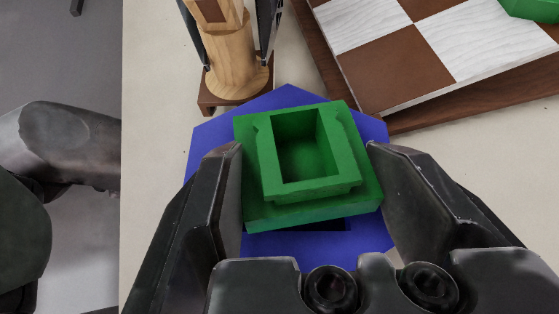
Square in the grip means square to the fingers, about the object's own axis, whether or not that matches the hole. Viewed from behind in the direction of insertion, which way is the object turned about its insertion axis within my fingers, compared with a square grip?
Anticlockwise
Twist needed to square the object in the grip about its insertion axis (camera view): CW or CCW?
CW
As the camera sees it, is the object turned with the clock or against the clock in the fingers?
against
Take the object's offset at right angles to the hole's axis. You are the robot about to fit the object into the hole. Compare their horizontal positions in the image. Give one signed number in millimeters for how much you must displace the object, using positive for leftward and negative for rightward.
+4.7 mm
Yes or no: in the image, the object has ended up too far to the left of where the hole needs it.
No
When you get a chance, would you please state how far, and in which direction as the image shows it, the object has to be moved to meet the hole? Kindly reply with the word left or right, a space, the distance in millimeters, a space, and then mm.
left 4.7 mm
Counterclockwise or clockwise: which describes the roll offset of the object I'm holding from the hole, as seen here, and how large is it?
Counterclockwise, 10°.
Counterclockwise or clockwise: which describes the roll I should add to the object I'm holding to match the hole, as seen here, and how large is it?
Clockwise, 10°.
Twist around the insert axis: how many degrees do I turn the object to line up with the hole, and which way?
10°, clockwise
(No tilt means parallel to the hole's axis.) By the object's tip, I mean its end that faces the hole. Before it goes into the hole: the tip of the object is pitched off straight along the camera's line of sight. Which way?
Toward the lens
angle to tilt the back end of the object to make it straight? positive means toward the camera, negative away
+4°
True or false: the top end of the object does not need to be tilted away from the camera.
True
